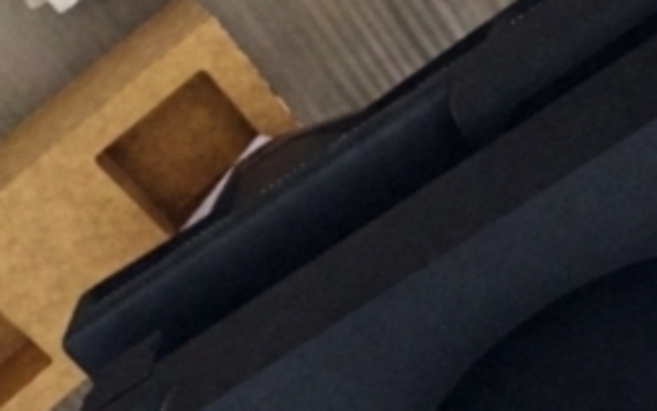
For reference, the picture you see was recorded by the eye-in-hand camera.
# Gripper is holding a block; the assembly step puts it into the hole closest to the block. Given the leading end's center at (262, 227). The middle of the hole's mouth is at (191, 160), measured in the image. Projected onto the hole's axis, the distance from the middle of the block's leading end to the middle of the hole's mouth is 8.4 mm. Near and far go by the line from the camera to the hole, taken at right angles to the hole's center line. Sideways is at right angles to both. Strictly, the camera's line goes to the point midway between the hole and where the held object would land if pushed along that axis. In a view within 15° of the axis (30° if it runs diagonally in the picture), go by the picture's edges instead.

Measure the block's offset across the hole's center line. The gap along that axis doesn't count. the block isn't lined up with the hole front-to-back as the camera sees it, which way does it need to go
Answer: forward, toward the camera
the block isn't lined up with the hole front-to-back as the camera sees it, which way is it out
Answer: back, away from the camera
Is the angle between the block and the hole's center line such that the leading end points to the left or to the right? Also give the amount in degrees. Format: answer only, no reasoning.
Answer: left, 13 degrees
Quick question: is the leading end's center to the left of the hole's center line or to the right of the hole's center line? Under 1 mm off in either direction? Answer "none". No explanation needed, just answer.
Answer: right
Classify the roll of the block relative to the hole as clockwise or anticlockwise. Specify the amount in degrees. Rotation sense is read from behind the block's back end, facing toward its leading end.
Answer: anticlockwise, 5 degrees
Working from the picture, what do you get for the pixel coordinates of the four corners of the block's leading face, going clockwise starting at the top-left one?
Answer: (260, 132), (345, 215), (265, 324), (170, 241)
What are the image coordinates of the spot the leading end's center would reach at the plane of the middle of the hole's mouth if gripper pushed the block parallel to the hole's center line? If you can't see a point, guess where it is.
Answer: (252, 212)
